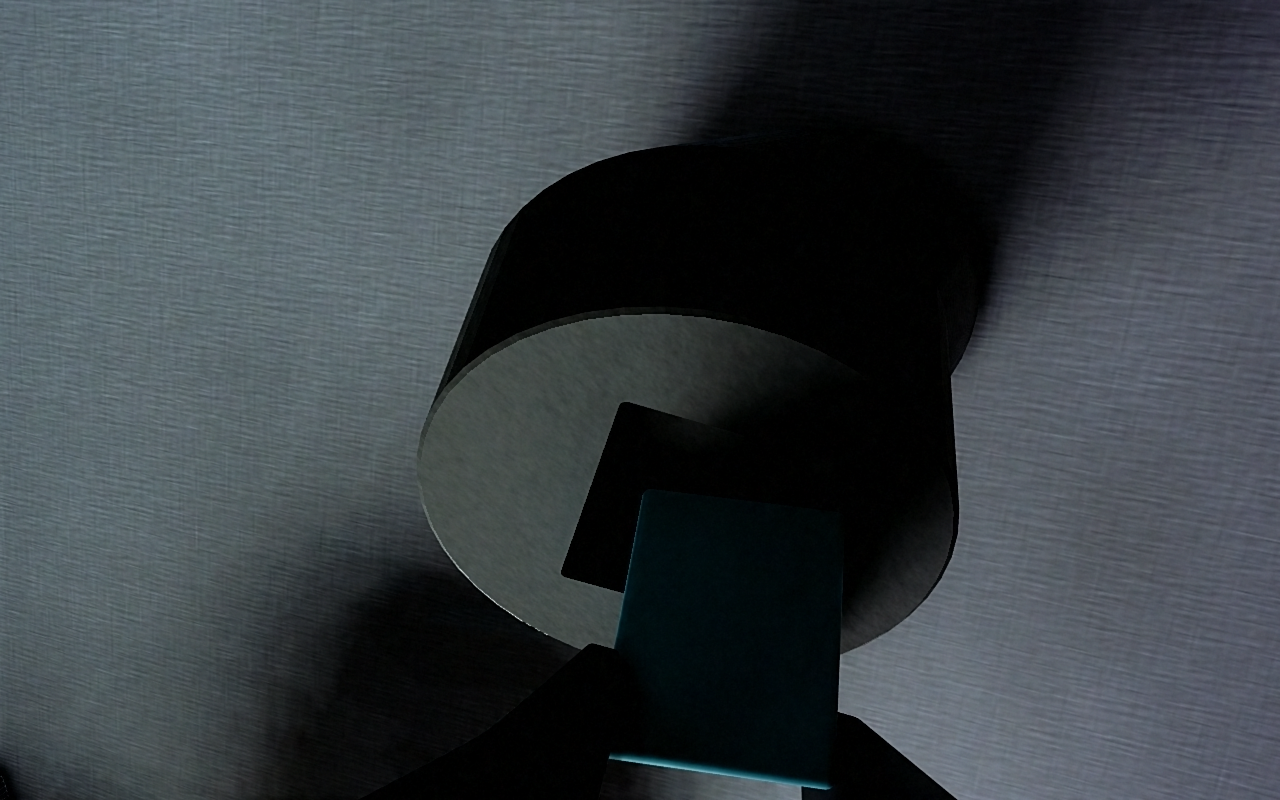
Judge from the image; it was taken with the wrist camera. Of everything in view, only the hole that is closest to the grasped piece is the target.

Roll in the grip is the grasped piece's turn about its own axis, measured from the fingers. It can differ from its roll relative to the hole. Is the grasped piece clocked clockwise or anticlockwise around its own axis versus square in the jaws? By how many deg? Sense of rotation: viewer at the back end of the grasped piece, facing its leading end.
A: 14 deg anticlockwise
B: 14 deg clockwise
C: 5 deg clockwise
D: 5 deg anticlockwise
A
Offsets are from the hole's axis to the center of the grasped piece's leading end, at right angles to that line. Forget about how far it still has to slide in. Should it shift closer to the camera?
Yes
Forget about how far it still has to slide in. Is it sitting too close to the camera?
No
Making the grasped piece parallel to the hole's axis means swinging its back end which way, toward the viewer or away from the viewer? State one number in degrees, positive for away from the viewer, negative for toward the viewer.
-4
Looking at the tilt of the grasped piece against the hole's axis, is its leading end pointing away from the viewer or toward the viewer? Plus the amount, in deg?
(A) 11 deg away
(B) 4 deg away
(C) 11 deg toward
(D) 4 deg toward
D
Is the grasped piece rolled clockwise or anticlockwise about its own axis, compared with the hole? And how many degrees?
Anticlockwise, 13 deg
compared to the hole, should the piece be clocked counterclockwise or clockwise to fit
clockwise
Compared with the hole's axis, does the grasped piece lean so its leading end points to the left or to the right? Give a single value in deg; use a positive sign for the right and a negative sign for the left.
0
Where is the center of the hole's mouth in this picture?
(680, 520)
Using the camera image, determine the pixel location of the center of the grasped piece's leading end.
(734, 579)
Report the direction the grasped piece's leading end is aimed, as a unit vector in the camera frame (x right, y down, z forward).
[0.15, -0.73, 0.67]
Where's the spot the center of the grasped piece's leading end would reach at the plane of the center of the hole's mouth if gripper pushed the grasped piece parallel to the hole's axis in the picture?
(736, 557)
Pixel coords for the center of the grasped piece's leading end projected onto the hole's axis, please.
(676, 542)
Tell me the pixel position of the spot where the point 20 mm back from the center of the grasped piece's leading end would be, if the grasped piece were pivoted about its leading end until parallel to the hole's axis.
(722, 691)
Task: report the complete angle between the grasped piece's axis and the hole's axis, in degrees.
4 deg
